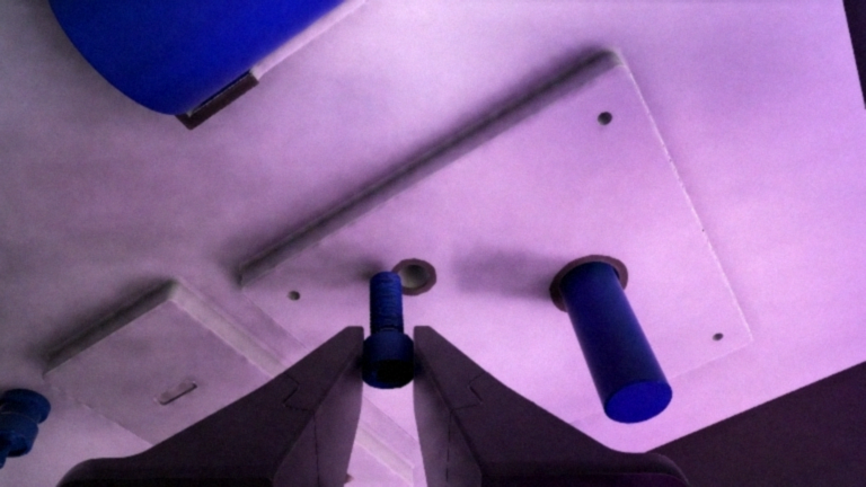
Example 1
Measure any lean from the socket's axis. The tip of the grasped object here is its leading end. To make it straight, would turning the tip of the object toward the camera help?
No
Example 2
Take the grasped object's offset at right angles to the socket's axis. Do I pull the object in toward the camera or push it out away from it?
Push it out away from the camera, 2.8 mm.
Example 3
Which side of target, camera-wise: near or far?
Near.
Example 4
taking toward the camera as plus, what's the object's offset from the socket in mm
+2.8 mm
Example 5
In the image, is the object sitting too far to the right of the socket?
No
